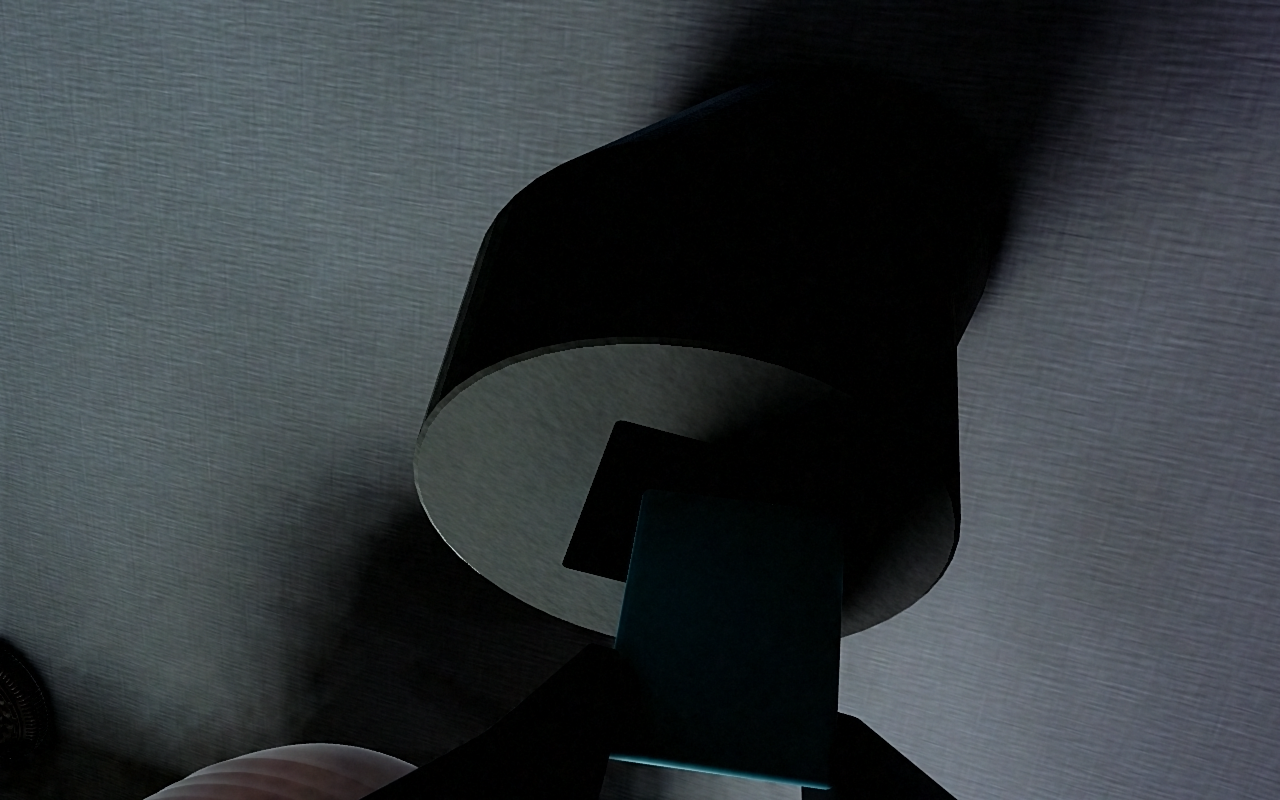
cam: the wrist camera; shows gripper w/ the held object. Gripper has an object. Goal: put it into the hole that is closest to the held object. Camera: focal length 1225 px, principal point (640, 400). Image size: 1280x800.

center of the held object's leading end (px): (734, 579)
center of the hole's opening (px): (679, 523)
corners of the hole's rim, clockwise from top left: (616, 418), (819, 472), (731, 609), (561, 566)
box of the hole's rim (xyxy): [561, 418, 819, 609]
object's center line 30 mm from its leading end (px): (713, 762)
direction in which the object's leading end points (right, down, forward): [0.15, -0.73, 0.67]
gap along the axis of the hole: 4.3 mm
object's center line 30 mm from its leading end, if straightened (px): (713, 768)
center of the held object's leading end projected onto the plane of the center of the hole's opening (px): (737, 555)

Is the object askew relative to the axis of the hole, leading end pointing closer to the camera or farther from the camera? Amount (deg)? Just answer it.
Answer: farther, 3.4°

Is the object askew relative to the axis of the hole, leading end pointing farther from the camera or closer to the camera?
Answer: farther

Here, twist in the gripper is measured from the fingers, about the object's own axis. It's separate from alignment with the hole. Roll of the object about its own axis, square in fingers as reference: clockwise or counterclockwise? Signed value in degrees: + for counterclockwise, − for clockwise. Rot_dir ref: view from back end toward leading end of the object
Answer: 14.2

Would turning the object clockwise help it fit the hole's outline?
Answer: Yes.

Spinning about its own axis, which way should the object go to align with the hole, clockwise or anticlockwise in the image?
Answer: It should go clockwise.

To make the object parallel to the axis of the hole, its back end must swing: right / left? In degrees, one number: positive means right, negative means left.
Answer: 0.2

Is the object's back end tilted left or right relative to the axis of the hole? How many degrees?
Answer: left, 0.2°

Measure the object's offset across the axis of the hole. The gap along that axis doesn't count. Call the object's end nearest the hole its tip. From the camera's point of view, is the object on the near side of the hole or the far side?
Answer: The far side.
